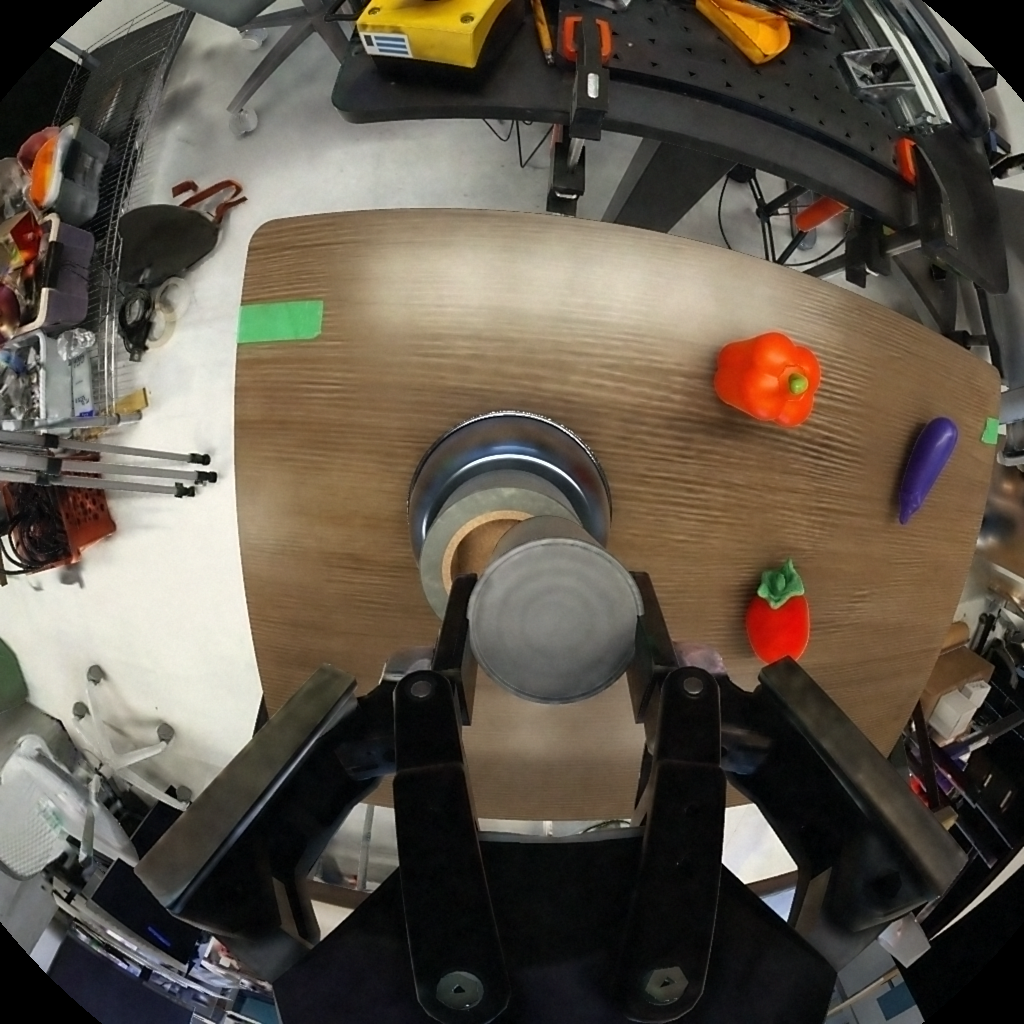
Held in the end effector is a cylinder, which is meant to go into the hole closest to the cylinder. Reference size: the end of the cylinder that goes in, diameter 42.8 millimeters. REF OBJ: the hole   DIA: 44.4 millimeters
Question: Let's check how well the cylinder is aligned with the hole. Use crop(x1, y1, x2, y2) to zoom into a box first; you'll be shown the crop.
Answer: crop(400, 440, 700, 740)
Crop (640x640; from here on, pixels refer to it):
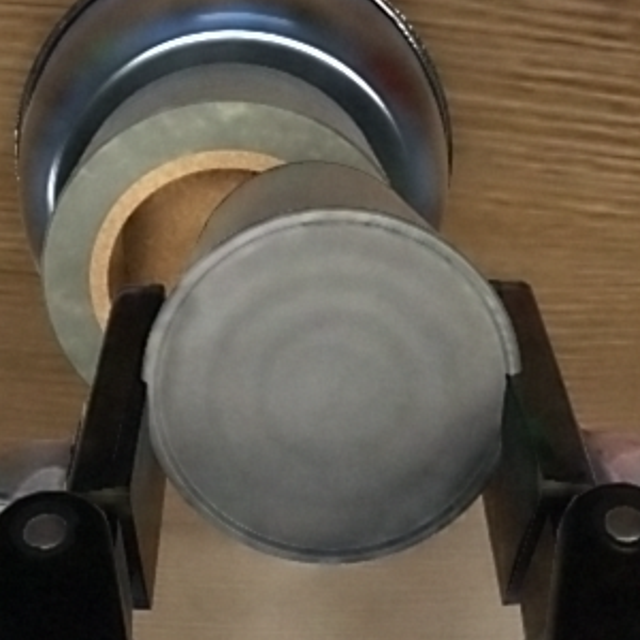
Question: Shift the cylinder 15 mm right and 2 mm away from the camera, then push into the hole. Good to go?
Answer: No. That move goes the wrong way. Tilt the cylinder's back end 10° away from the camera, pivoting on its leading end. Shift the cylinder 15 mm left and 2 mm away from the camera. Then guide it straight in.
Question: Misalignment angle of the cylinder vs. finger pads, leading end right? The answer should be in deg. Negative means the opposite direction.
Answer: -1
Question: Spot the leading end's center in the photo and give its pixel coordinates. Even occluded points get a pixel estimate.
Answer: (312, 281)
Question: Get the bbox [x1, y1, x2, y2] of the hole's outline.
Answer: [107, 168, 349, 391]
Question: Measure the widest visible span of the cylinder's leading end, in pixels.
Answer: 243
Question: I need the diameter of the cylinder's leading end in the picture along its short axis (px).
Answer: 236
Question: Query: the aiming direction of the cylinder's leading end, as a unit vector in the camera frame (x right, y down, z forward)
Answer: [0.04, -0.07, 1.00]
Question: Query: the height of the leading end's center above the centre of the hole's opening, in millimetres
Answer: 6
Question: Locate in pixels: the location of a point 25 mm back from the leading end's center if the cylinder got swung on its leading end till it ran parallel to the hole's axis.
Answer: (324, 343)
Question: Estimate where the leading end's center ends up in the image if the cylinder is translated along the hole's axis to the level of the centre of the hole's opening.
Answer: (309, 268)
